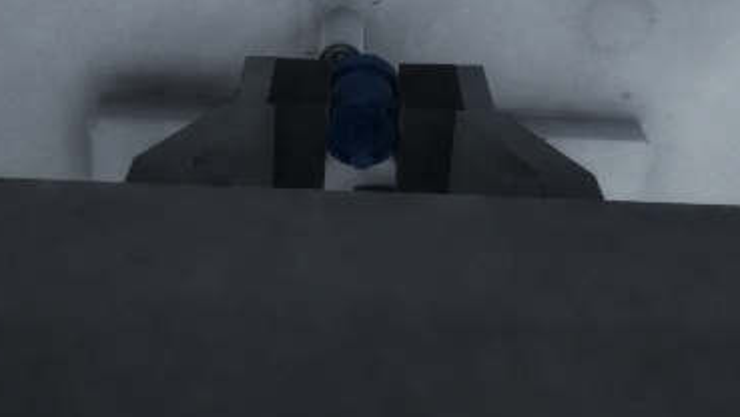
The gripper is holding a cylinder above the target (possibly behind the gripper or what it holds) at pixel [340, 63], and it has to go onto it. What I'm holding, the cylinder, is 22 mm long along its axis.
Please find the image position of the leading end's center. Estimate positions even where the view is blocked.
[361, 86]
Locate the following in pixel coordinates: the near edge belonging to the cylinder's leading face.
[362, 51]
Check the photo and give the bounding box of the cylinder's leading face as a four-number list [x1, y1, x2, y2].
[322, 52, 400, 120]
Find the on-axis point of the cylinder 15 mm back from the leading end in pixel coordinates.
[361, 134]
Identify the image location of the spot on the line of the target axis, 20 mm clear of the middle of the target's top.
[338, 127]
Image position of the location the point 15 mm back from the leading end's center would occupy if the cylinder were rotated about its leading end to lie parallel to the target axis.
[361, 136]
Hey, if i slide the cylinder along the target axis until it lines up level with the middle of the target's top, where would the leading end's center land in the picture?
[361, 72]
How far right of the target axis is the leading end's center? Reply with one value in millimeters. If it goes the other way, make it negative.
4
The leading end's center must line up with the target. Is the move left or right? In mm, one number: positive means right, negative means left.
-4
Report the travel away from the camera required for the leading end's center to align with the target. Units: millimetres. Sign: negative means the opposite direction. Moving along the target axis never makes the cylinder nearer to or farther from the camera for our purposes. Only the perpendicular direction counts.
-2
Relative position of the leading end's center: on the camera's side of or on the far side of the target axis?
Far side
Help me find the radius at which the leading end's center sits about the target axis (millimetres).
4
